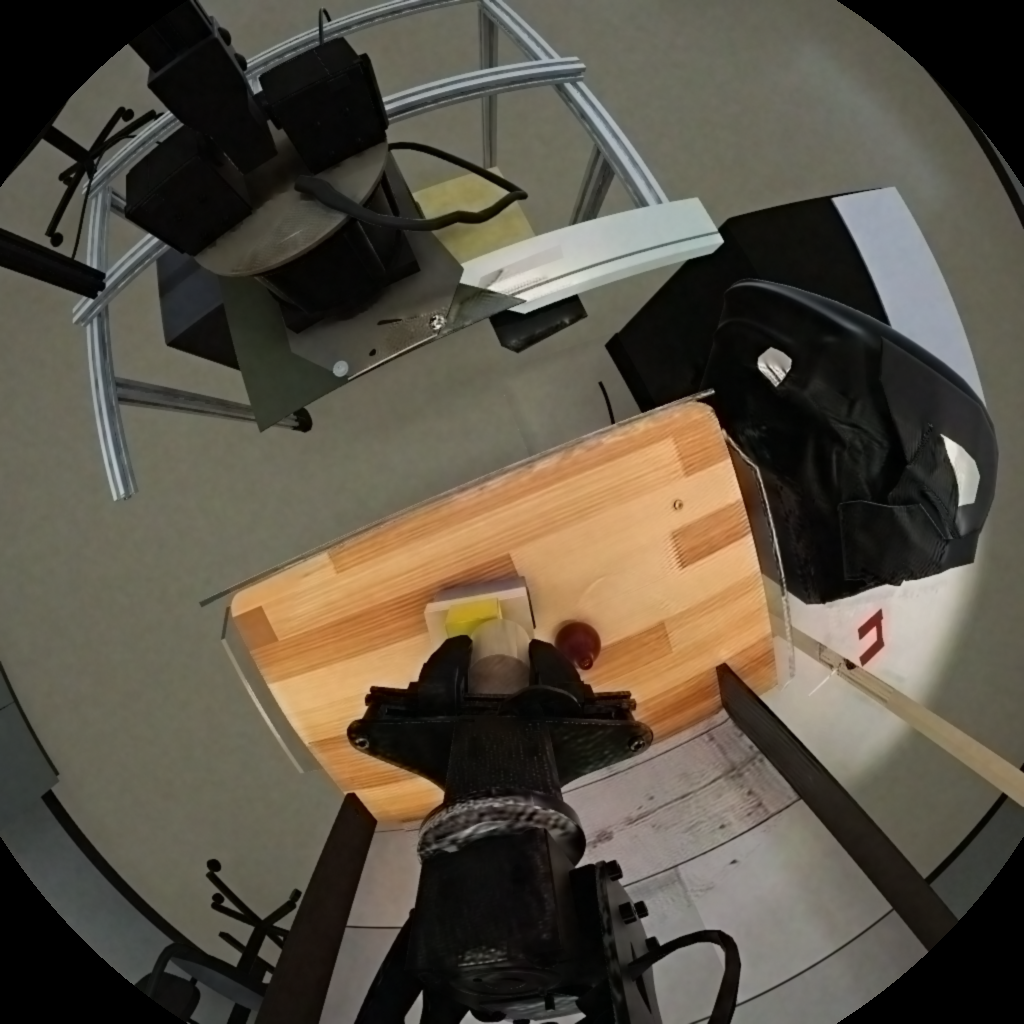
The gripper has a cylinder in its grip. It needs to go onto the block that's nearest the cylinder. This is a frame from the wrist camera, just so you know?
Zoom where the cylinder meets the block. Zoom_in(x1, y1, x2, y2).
zoom_in(400, 540, 580, 720)
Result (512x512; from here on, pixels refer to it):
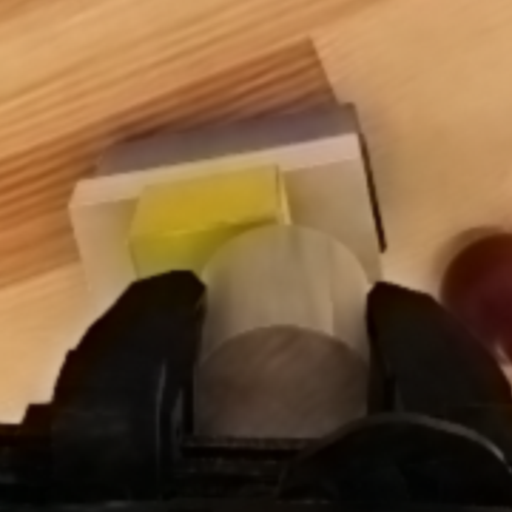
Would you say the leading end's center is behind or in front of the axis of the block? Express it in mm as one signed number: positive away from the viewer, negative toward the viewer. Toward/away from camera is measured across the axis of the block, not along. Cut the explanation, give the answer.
-4.0
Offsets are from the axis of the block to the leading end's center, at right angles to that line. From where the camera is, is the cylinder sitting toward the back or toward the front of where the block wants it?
front
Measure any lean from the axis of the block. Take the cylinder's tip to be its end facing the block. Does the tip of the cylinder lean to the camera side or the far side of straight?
It leans to the camera side, by 10°.
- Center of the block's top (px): (220, 300)
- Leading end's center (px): (283, 295)
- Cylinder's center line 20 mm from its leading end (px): (283, 363)
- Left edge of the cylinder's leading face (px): (198, 290)
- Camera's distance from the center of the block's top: 21.5 cm
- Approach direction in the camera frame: [-0.04, -0.11, 0.99]
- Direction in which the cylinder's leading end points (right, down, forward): [-0.03, -0.27, 0.96]
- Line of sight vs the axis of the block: 25°
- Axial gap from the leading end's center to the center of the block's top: 5.4 mm
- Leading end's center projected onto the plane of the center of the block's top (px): (283, 282)
